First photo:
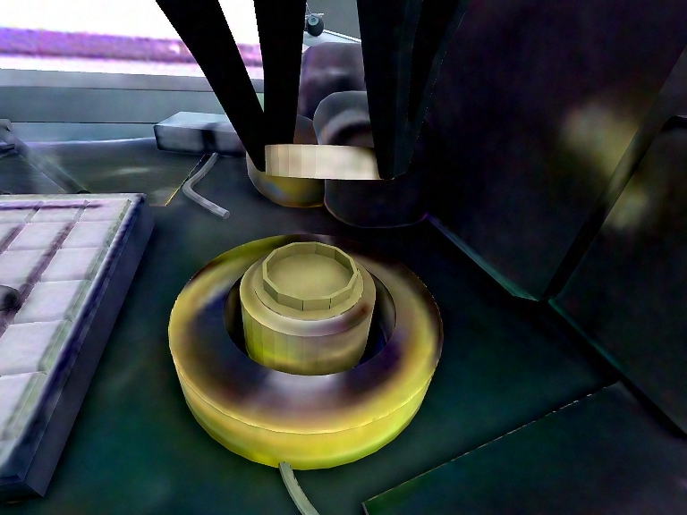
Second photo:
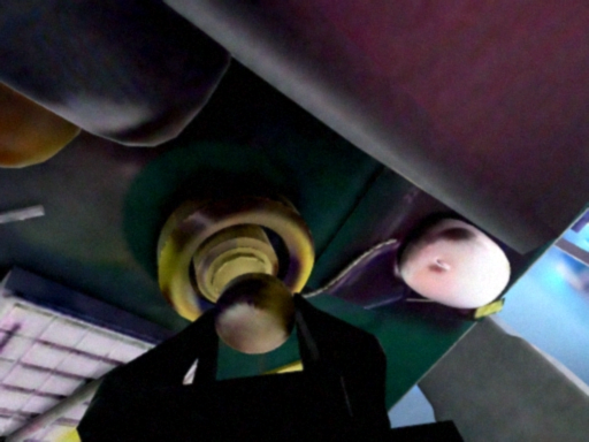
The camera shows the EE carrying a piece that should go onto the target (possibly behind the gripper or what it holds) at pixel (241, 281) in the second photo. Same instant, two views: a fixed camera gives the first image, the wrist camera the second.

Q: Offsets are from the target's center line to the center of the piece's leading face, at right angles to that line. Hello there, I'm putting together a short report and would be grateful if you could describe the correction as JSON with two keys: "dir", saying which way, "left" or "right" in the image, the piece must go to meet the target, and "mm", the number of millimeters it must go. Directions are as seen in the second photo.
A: {"dir": "left", "mm": 2.4}
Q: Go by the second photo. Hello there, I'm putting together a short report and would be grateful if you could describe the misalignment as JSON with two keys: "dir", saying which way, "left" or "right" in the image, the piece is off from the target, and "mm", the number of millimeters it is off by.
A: {"dir": "right", "mm": 2.4}
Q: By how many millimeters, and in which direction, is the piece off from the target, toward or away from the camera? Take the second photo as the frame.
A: 6.6 mm toward the camera
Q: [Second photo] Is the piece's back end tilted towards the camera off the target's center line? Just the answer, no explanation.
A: Yes
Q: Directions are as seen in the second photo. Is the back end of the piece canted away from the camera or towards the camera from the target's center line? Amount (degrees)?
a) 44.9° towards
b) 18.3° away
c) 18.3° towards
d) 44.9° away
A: c
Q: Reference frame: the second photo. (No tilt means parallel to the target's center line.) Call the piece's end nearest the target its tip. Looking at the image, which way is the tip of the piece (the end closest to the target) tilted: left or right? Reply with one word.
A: right
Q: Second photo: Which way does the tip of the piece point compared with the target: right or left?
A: Right
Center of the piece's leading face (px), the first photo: (330,176)
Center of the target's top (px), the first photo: (310,267)
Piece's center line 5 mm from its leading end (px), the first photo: (330,159)
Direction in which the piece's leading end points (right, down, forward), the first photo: [-0.03, 0.97, 0.26]
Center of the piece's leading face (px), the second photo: (255,309)
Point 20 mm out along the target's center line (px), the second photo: (248,303)
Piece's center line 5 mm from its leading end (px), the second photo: (255,313)
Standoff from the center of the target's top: 32.9 mm
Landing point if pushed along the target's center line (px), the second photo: (242,271)
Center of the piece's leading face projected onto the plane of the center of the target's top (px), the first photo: (323,259)
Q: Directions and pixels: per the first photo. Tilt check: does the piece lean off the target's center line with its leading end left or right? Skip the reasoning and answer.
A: Right
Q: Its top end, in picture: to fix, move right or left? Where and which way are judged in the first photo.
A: right
